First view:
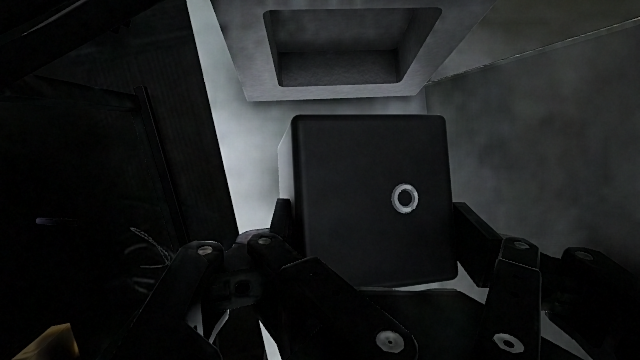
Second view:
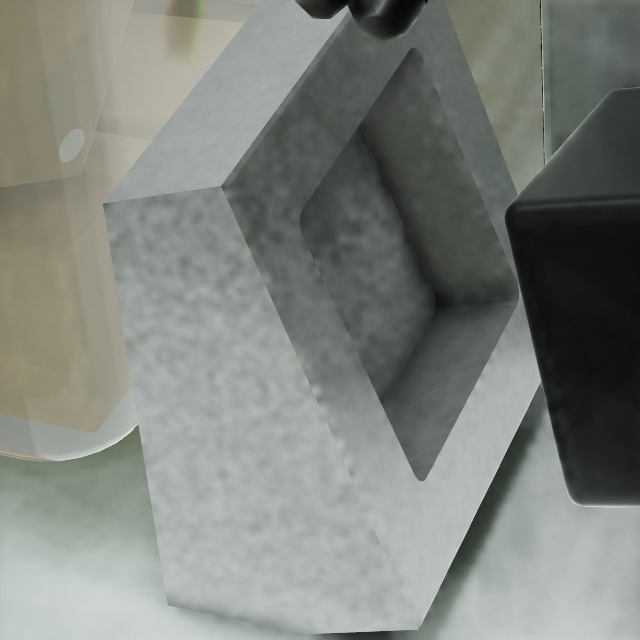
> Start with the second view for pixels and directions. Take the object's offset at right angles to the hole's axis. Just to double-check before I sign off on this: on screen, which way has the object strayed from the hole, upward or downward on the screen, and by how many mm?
Downward, 11.5 mm
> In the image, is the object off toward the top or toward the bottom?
Bottom
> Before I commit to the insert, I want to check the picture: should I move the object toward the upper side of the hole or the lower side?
Move it toward the upper side in the picture.
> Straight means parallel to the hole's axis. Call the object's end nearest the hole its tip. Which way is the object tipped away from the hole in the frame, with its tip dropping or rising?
rising
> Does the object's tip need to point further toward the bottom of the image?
Yes
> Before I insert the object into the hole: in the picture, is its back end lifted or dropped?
Dropped
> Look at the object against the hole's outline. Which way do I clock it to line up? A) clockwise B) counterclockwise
B
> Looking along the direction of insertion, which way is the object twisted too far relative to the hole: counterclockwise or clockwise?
clockwise
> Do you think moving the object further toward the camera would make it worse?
No
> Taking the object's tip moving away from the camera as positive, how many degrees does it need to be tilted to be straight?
2.7°
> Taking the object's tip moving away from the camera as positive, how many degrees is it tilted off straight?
-2.7°
